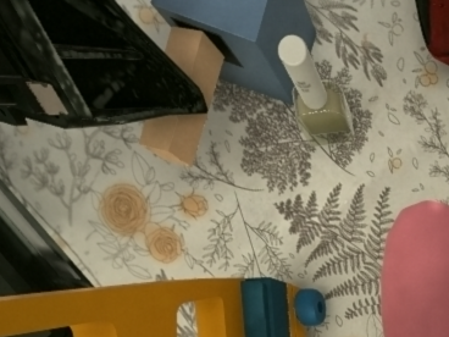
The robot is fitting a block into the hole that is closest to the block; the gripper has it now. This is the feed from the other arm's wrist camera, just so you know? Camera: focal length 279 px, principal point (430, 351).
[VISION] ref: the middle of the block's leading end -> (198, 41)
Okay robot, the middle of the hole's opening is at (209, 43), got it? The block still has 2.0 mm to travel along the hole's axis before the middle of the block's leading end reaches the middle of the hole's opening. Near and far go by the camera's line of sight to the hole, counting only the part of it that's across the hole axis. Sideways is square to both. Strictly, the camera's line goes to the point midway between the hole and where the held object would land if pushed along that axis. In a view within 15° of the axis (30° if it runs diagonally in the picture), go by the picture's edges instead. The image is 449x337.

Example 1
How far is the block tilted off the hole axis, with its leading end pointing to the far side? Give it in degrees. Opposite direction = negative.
1.1
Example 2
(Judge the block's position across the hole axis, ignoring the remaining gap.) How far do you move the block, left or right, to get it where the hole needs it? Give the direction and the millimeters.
4.5 mm right
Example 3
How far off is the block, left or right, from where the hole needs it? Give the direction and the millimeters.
4.5 mm left
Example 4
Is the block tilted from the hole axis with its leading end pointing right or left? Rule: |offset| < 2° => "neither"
neither
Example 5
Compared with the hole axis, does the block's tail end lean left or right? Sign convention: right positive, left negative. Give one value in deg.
-0.7
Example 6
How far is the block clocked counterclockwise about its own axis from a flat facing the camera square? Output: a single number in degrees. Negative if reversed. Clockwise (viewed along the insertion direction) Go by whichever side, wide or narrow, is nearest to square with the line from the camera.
-31.8
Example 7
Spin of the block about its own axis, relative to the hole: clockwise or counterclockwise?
counterclockwise
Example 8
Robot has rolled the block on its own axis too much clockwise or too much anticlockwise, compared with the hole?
anticlockwise
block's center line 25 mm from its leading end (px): (187, 80)
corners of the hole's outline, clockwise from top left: (173, 19), (219, 35), (241, 66), (199, 51)
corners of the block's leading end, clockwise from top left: (171, 25), (202, 30), (225, 56), (195, 51)
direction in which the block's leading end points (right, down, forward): [0.33, -0.94, -0.05]
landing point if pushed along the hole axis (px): (199, 38)
